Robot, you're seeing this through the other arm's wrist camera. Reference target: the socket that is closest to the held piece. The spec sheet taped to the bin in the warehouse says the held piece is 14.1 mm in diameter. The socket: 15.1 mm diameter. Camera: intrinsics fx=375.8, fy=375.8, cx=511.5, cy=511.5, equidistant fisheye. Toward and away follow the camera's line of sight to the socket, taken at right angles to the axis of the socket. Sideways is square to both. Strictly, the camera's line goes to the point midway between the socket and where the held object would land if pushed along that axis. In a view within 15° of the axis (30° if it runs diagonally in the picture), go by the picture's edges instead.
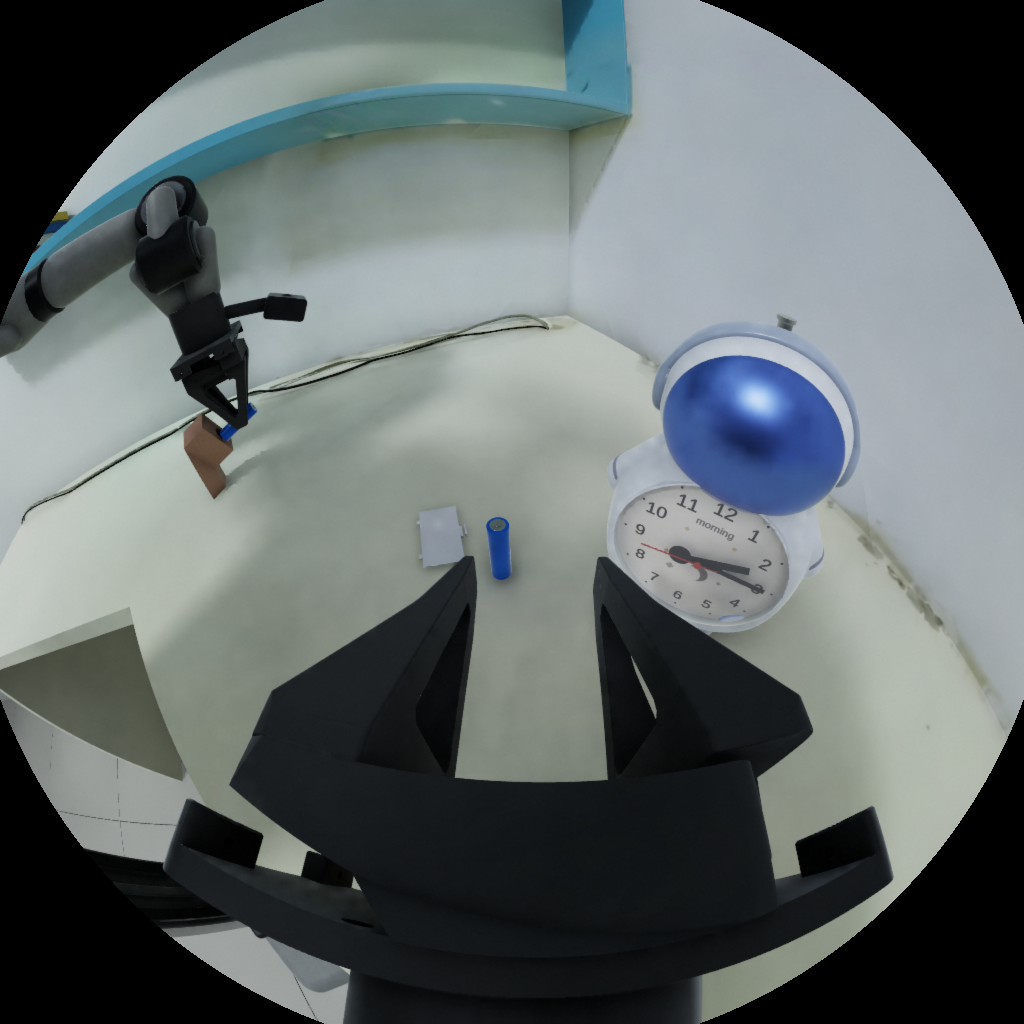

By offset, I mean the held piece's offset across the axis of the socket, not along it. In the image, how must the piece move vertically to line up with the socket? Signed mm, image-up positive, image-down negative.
+5.6 mm
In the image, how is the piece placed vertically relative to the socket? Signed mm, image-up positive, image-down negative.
-5.6 mm
